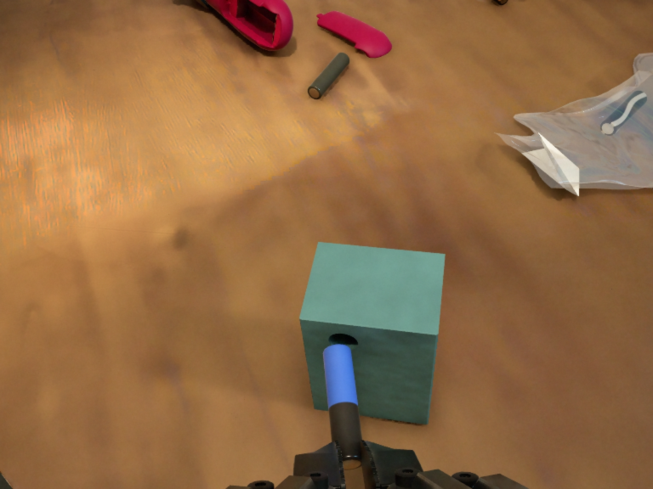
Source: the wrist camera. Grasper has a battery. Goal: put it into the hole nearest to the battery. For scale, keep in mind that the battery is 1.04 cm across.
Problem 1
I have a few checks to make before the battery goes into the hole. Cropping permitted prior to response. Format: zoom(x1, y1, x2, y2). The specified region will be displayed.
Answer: zoom(250, 300, 400, 450)
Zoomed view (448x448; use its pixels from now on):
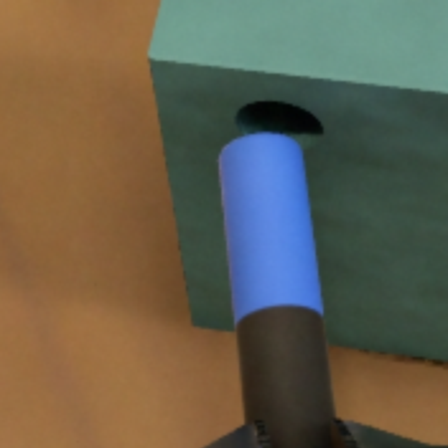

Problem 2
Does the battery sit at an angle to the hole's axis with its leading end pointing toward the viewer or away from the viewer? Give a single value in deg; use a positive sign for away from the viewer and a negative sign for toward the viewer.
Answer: 1

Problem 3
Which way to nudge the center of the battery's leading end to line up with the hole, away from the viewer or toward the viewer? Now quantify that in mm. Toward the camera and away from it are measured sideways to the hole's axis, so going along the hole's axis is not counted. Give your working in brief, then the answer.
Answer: Leading end at [259, 146], hole at [279, 126]
Gap along the axis ≈ 5.0 mm
Pushed straight in, it lands at [265, 112]
Its miss has a component of 10.6 px toward the viewer
Scale that way ≈ 4.23 px/mm
Offset = 10.6 / 4.23 = 2.5 mm
=> 2.5 mm away

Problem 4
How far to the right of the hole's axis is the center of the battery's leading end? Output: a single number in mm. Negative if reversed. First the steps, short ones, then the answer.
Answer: Leading end at [259, 146], hole at [279, 126]
Gap along the axis ≈ 5.0 mm
Pushed straight in, it lands at [265, 112]
Its miss has a component of 15.6 px to the left
Scale that way ≈ 7.98 px/mm
Offset = 15.6 / 7.98 = 2.0 mm
=> -2.0
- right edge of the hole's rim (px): [323, 135]
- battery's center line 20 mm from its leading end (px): [275, 292]
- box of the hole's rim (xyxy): [235, 100, 323, 150]
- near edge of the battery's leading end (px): [263, 123]
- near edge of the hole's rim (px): [283, 102]
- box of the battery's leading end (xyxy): [217, 123, 300, 167]
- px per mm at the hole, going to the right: 8.0
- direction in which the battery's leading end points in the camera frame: [-0.09, -0.76, 0.65]
